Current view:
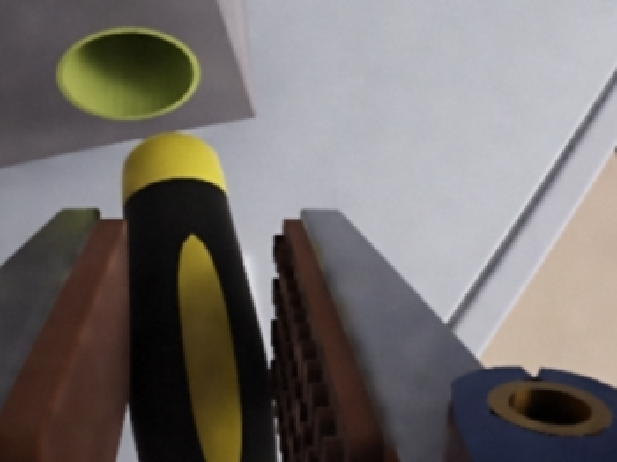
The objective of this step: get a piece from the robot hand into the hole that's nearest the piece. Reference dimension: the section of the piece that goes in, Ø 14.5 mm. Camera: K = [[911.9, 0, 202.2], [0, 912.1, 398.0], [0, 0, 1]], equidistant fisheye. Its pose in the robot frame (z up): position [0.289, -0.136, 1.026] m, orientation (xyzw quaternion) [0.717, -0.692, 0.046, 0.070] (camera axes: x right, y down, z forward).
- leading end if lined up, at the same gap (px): [128, 129]
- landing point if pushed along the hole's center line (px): [166, 98]
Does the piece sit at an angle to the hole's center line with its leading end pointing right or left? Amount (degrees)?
left, 4.2 degrees
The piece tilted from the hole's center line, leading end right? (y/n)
no
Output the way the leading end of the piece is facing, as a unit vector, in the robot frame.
[0.91, 0.09, -0.40]
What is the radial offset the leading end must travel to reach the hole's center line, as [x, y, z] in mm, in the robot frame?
[1.5, 5.7, 4.0]
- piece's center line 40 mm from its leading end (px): [205, 434]
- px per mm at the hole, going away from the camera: 4.8
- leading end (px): [168, 150]
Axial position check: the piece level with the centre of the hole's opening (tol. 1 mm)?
no
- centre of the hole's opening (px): [128, 76]
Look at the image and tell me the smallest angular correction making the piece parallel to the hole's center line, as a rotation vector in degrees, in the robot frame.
[-2, -1, -4]
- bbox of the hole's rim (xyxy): [63, 32, 193, 115]
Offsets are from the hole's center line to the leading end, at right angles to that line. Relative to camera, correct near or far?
Near
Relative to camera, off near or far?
Far
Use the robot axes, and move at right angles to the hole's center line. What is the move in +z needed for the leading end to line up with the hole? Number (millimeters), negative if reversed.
4.0
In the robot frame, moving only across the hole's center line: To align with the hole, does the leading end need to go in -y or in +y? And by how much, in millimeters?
+y, 5.7 mm
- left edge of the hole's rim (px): [63, 79]
